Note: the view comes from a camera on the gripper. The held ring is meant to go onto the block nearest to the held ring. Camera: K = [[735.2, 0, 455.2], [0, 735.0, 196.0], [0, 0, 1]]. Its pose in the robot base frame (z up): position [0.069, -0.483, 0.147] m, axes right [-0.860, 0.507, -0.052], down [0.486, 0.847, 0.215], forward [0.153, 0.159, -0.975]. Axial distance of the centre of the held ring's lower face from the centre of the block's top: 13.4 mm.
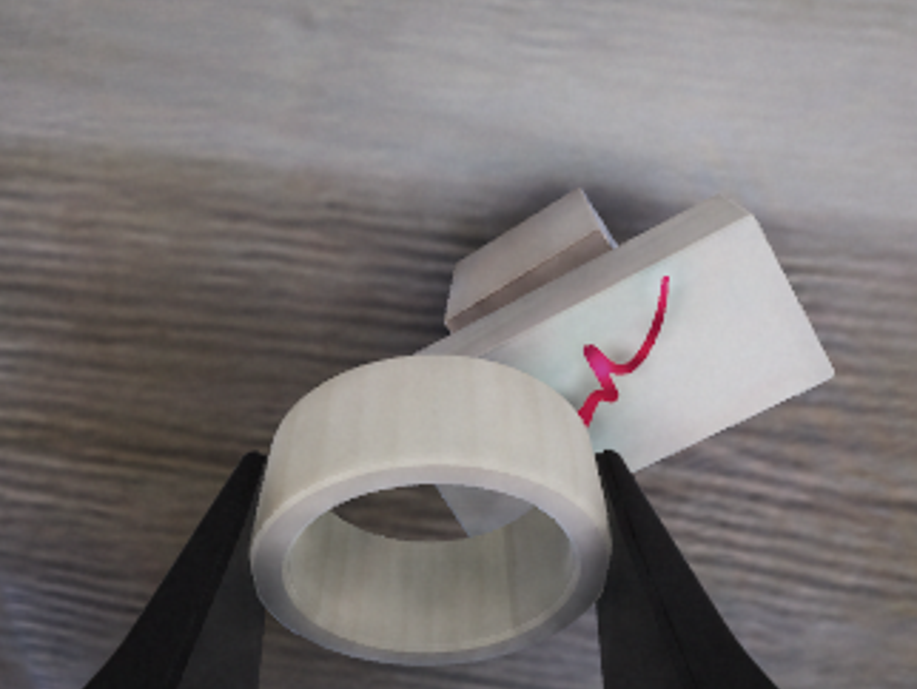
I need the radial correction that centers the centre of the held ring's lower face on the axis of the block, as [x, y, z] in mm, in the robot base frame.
[-23.5, 8.2, 0.0]
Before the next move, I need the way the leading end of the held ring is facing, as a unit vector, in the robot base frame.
[-0.11, -0.34, -0.94]
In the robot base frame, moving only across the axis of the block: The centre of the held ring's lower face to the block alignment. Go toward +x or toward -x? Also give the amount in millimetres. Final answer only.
-x, 23.5 mm
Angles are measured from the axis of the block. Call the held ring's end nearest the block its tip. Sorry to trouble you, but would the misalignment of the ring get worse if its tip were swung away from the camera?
No
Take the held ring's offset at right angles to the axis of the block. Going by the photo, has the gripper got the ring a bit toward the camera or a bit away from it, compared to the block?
A bit away from the camera, 2.8 mm.
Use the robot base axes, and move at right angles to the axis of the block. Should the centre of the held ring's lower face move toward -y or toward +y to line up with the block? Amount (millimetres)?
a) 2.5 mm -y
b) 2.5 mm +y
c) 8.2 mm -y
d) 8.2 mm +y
d
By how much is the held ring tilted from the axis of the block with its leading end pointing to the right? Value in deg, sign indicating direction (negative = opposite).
-3
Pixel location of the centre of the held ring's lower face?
(432, 468)
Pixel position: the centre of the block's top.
(605, 391)
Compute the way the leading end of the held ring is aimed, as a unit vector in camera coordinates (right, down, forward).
[-0.03, -0.54, 0.84]
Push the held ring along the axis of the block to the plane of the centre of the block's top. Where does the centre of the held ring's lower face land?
(439, 417)
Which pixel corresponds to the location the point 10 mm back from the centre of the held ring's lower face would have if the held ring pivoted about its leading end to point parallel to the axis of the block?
(425, 517)
